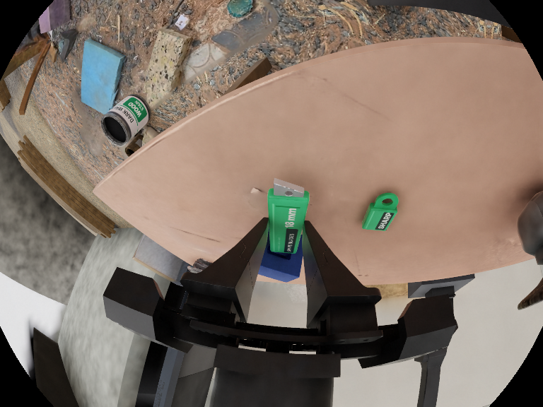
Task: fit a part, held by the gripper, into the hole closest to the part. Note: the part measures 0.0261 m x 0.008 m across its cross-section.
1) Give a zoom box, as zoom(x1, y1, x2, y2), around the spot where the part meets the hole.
zoom(260, 180, 390, 310)
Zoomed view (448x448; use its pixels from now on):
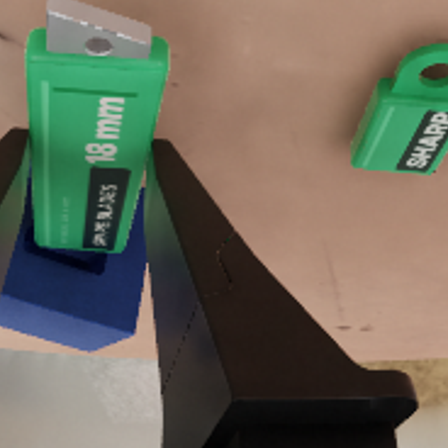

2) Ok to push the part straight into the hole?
Not yet. Swing the part's tail end 20 degrees right and 3 degrees down in the image, pivoting on its leading end. Turn it 6 degrees clockwise, as seen from its tail end. Then slide it straight in.

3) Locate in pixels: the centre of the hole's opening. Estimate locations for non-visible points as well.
(65, 250)

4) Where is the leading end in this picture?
(80, 239)

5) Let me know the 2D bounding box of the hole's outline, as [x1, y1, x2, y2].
[21, 224, 108, 276]

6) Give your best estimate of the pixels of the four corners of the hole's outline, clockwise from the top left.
(28, 224), (108, 251), (103, 276), (21, 250)

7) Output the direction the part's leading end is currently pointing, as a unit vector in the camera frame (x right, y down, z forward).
[0.02, 0.56, 0.82]

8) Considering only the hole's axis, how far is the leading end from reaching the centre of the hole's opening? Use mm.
11.0 mm

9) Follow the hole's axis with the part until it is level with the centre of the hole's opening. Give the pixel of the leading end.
(66, 249)
